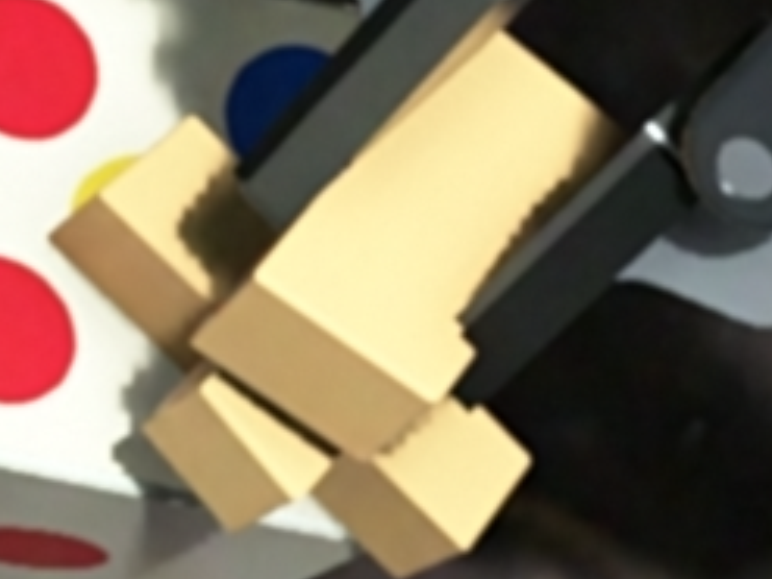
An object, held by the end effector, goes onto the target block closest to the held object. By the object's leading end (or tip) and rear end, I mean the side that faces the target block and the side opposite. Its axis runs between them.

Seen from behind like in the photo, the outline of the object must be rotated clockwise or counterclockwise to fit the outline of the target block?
clockwise
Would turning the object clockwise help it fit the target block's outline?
Yes.
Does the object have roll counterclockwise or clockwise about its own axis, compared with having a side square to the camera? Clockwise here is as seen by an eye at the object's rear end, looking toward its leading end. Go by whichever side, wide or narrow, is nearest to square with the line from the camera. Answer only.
Counterclockwise
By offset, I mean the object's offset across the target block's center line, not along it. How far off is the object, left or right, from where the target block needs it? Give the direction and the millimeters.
2.5 mm left
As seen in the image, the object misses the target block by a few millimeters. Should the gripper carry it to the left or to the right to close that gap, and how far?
To the right, 2.5 mm
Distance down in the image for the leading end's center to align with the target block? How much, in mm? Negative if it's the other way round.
+0.4
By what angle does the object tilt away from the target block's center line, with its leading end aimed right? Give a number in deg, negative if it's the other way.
+0.6
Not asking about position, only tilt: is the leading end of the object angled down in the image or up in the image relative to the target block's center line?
Down
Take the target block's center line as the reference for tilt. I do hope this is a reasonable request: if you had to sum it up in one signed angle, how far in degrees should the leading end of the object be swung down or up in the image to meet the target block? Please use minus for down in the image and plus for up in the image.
+7.3°
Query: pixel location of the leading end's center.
(380, 272)
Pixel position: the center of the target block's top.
(392, 289)
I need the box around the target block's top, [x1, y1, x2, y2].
[193, 90, 575, 502]
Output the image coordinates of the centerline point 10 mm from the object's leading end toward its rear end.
(428, 225)
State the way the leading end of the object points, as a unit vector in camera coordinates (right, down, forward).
[-0.49, 0.35, 0.80]
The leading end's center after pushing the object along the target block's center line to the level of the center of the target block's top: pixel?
(366, 281)
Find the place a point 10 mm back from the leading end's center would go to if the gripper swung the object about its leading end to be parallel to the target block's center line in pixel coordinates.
(430, 240)
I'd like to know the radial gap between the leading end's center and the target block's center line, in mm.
2.6 mm
